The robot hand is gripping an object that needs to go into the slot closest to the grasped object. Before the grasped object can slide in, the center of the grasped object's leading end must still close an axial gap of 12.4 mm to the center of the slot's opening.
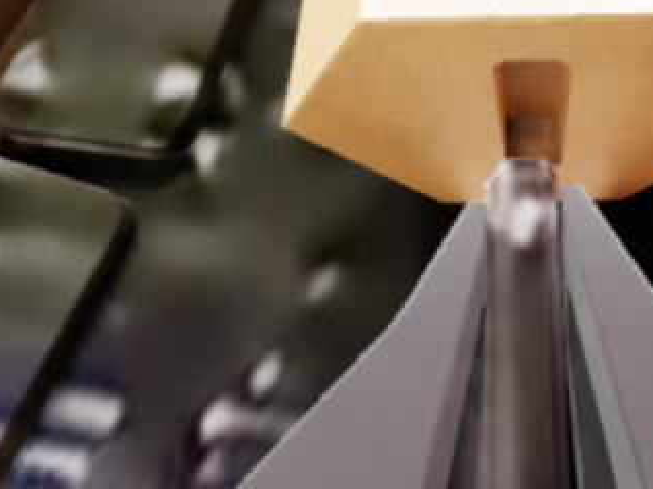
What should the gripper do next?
Tilt the object's rear end 7 degrees toward the viewer, pivoting on its leading end. Shift the object 2.1 mm to the right and 2.8 mm away from the viewer. Then guide it straight in.
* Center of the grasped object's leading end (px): (523,179)
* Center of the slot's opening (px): (533,124)
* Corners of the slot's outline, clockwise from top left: (491,60), (574,59), (561,167), (504,168)
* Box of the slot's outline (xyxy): [491, 59, 574, 168]
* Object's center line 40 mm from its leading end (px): (528,414)
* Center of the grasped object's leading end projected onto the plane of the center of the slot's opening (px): (522,119)
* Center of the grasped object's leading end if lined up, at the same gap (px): (534,182)
